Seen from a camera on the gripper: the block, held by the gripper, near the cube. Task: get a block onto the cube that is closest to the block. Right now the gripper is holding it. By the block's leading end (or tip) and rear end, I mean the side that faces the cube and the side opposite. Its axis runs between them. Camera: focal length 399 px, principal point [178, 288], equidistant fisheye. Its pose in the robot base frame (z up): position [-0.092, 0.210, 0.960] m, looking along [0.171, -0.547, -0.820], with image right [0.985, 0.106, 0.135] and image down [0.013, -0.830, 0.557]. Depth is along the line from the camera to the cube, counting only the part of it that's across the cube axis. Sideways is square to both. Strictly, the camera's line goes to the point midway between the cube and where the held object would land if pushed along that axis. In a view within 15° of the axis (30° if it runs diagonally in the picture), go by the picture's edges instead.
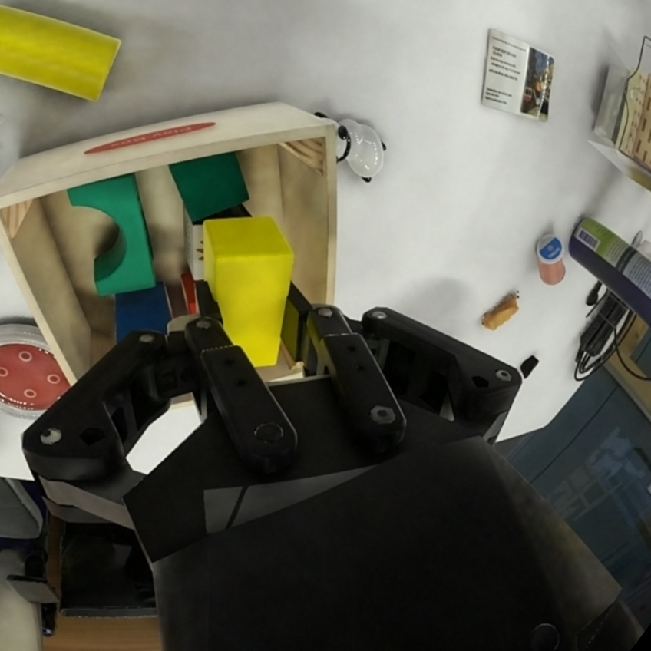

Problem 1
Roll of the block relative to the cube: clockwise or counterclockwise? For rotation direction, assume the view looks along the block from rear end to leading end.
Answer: Counterclockwise

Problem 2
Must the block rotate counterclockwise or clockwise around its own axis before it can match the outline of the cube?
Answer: Clockwise

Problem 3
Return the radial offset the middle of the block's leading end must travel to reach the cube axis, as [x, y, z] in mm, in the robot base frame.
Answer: [-2.1, 3.3, 0.0]

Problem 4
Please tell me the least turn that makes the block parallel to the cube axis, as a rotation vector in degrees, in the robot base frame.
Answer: [-4, 4, 0]

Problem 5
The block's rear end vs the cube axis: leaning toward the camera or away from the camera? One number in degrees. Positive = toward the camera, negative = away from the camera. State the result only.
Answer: -2

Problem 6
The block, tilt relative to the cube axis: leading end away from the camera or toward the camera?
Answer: Toward

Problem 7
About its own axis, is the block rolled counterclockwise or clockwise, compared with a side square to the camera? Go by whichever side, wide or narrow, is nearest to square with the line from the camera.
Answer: Clockwise

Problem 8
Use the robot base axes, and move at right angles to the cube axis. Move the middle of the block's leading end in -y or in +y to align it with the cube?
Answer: +y

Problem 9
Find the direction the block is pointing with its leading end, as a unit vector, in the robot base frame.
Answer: [0.07, 0.08, -0.99]

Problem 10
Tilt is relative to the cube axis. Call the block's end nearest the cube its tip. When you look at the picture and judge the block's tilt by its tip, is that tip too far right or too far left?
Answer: The tip is too far right.

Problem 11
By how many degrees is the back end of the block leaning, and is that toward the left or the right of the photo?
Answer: 6°, toward the left.

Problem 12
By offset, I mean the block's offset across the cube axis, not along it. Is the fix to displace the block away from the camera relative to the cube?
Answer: No

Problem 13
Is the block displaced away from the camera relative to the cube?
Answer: Yes

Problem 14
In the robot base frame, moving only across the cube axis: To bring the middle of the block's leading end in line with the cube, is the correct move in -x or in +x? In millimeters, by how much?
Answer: -x, 2.1 mm

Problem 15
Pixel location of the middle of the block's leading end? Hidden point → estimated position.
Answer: [236, 276]

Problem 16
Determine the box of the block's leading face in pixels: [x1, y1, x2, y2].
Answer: [203, 215, 273, 326]

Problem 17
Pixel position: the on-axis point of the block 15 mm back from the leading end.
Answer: [242, 297]

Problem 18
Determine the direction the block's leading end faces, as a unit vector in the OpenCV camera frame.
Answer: [-0.06, -0.62, 0.78]

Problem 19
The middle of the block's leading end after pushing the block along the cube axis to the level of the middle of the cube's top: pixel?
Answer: [227, 257]

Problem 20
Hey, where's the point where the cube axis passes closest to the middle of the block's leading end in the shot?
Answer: [233, 269]
